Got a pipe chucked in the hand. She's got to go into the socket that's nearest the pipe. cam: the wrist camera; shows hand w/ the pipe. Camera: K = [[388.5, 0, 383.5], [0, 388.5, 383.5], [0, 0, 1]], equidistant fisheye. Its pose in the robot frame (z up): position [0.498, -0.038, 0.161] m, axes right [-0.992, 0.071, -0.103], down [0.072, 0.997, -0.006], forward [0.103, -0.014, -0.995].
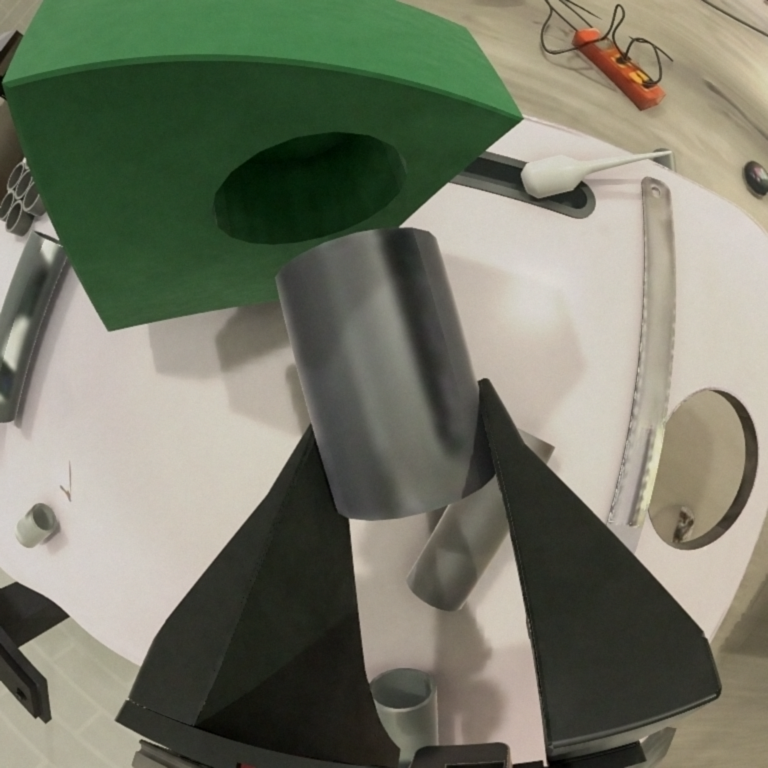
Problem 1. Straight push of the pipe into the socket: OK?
Not yet. Swing the pipe's back end 3° nearer to the camera, pivoting on its leading end. Move the pipe 6.3 mm to the left and 10.0 mm nearer to the camera. Then slide it straight in.

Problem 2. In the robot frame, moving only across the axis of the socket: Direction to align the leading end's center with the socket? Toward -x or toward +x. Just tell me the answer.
+x

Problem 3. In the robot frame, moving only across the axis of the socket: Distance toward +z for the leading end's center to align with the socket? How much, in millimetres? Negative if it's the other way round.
10.7

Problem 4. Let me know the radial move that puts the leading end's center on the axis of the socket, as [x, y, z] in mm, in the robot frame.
[5.0, 1.0, 10.7]

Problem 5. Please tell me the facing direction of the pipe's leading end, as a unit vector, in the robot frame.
[0.19, -0.98, 0.06]

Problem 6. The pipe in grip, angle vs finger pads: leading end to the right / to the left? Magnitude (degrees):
left, 1°

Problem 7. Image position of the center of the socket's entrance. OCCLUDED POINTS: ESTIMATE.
(311, 197)

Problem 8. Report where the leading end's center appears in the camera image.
(356, 263)

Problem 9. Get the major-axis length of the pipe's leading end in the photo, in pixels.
166 px

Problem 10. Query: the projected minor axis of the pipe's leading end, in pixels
49 px

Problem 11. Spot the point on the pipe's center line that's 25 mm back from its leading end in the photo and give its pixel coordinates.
(382, 360)

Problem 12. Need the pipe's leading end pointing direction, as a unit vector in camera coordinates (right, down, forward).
[-0.26, -0.97, -0.02]

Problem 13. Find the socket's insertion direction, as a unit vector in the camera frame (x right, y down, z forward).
[-0.27, -0.96, 0.03]

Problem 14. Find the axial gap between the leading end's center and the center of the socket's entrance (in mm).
15.8 mm

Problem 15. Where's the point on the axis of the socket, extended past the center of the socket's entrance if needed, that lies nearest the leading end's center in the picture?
(326, 255)

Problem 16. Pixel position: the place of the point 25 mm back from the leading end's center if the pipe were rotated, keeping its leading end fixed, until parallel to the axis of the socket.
(384, 359)

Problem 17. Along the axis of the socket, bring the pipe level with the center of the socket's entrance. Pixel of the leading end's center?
(341, 209)
